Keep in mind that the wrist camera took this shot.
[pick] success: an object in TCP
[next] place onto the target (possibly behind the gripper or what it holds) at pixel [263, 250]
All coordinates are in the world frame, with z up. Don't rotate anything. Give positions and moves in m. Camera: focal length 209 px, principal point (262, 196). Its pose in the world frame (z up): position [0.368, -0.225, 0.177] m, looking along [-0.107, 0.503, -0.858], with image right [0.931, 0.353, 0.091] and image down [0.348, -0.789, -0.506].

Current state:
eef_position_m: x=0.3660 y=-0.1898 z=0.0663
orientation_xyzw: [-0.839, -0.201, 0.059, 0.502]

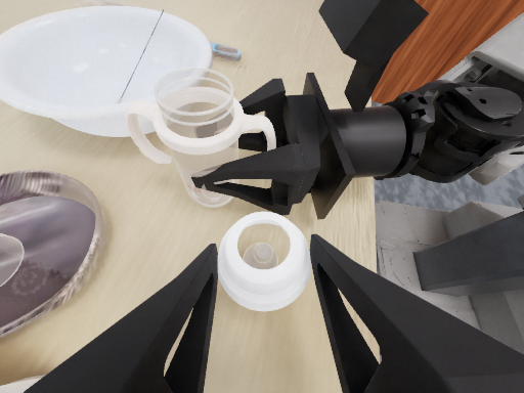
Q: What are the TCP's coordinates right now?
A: x=0.3660 y=-0.1898 z=0.0663
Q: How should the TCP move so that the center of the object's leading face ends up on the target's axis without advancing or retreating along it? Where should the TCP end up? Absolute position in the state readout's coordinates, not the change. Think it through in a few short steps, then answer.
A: Now at x=0.3660 y=-0.1898 z=0.0663
Move by x=-0.0020 y=0.0069 z=0.0000
x: 0.3660 - 0.0020 = 0.3640
y: -0.1898 + 0.0069 = -0.1829
z: 0.0663 + 0.0000 = 0.0663
Answer: x=0.3640 y=-0.1829 z=0.0663
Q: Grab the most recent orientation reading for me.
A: [-0.839, -0.201, 0.059, 0.502]
